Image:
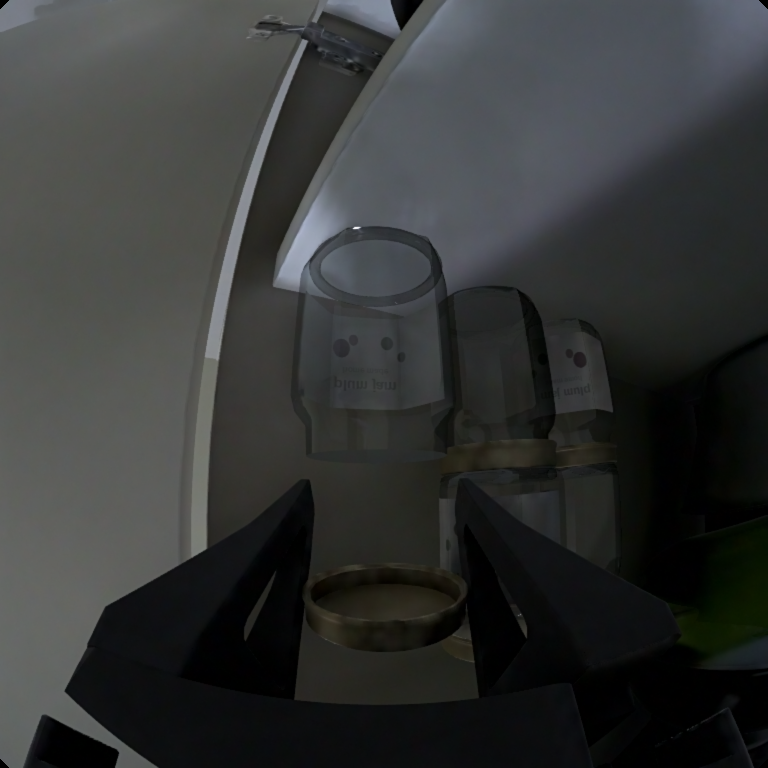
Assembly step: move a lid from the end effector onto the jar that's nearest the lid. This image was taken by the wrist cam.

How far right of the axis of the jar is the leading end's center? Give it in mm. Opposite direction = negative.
2.2
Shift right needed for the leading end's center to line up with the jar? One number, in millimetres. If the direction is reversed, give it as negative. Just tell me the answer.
-2.2
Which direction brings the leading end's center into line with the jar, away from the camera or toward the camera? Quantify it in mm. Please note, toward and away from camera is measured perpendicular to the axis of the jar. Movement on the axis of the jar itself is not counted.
Can't tell exactly from this view: somewhere between 9.0 mm toward and 4.0 mm away. I'd look again from closer, or from another side.
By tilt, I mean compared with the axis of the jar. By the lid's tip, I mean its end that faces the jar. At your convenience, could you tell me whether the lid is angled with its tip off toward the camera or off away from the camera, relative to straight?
Toward
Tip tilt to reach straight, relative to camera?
6.9° away from the camera.
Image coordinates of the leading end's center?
(385, 586)
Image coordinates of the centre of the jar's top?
(376, 457)
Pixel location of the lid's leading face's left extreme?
(303, 584)
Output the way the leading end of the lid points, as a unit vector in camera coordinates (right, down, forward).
[-0.01, -0.98, 0.18]
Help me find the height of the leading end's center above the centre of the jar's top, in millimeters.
38.2 mm
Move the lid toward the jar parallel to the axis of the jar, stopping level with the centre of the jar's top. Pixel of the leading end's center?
(384, 458)
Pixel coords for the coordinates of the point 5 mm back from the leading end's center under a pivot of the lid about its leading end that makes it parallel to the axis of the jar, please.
(385, 601)
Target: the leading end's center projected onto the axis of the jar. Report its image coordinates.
(377, 586)
